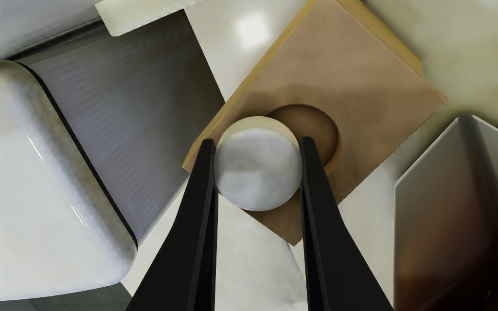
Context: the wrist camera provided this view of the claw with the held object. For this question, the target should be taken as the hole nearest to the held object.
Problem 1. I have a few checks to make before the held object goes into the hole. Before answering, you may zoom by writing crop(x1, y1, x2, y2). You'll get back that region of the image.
crop(150, 10, 430, 290)
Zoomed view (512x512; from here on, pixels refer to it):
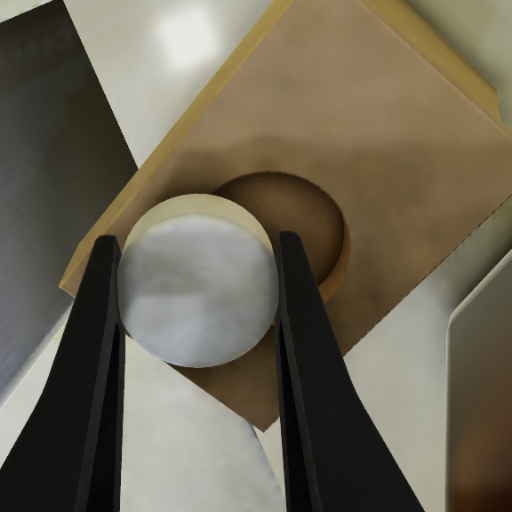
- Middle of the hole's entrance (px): [266, 252]
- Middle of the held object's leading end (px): [197, 268]
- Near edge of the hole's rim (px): [265, 171]
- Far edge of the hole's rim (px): [267, 326]
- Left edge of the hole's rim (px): [183, 254]
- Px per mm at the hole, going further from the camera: 4.5
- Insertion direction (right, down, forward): [0.05, -0.39, 0.92]
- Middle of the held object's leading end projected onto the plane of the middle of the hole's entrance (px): [198, 256]
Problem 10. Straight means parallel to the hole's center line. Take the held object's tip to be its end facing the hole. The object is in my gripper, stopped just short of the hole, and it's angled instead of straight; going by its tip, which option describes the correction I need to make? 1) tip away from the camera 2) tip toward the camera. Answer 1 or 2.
2
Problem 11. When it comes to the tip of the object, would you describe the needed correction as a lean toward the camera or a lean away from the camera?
Toward
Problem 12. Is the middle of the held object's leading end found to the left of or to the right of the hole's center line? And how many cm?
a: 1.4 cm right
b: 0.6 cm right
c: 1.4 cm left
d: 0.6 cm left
c
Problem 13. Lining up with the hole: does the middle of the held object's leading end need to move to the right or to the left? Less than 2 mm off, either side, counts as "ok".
Right
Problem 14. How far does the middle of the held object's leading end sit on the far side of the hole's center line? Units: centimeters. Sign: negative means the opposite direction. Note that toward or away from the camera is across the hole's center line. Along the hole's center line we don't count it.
0.0
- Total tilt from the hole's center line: 5°
